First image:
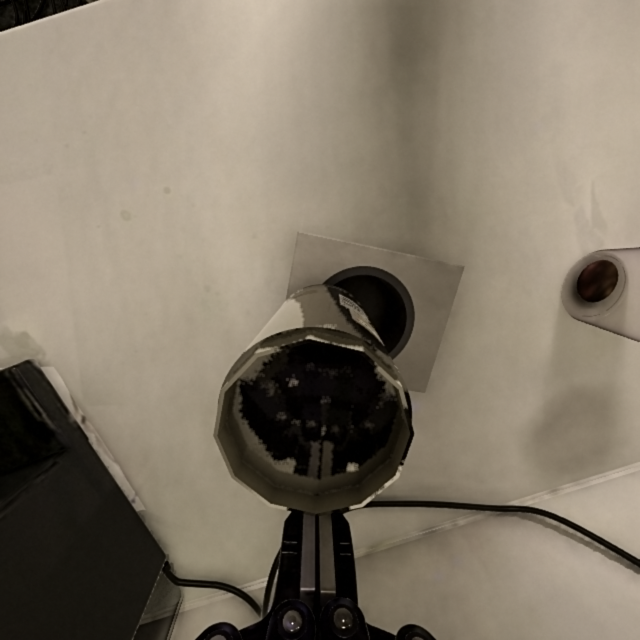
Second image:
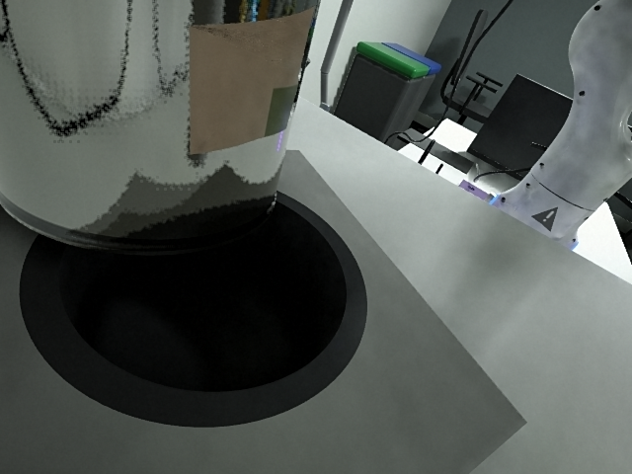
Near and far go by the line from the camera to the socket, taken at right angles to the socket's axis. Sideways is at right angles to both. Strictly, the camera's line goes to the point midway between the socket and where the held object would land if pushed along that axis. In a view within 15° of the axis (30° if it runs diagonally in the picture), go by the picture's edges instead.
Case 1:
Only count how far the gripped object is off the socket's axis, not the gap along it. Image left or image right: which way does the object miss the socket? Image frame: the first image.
Image left
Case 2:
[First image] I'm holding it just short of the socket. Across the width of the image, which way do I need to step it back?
To the right.
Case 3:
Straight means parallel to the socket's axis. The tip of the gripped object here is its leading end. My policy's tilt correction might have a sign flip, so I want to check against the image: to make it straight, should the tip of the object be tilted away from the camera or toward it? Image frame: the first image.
The tip should be tilted toward the camera.
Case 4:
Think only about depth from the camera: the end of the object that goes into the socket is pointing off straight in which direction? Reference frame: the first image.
Away from the camera
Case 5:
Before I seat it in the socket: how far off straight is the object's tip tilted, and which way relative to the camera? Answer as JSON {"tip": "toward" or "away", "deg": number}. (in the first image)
{"tip": "away", "deg": 3}
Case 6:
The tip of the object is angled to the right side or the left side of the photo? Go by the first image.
It is angled to the right side.
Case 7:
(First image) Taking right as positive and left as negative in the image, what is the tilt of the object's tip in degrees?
5°
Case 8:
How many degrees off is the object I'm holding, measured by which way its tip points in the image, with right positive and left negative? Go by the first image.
5°
